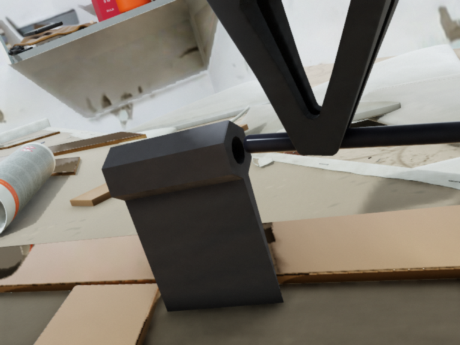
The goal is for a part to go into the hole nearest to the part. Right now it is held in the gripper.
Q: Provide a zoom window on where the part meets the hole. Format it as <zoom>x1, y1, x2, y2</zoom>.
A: <zoom>200, 90, 300, 190</zoom>
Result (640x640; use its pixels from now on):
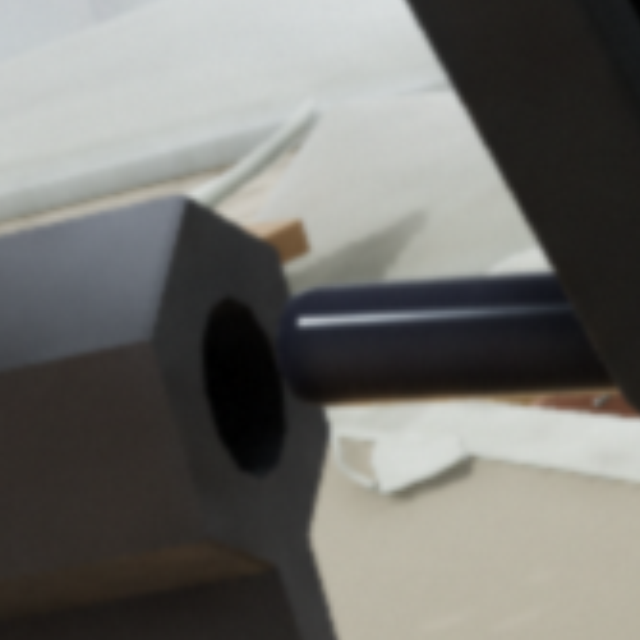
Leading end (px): (289,348)
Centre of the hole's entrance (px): (244,387)
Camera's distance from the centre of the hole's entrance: 24.3 cm
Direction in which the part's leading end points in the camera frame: [-0.91, 0.03, 0.41]
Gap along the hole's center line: 3.7 mm
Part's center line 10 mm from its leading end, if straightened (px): (438,316)
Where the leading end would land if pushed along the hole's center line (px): (235,359)
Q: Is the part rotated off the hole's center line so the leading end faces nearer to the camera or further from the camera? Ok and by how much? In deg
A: 1° nearer
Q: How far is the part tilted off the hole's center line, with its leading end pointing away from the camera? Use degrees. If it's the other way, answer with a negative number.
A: -1
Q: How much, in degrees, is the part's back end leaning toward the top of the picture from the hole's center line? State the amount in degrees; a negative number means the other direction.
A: -8
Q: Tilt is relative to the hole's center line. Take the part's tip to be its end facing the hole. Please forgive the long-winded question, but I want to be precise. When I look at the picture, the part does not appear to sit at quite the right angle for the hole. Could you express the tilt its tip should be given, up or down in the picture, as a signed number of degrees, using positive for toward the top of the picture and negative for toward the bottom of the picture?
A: -8°
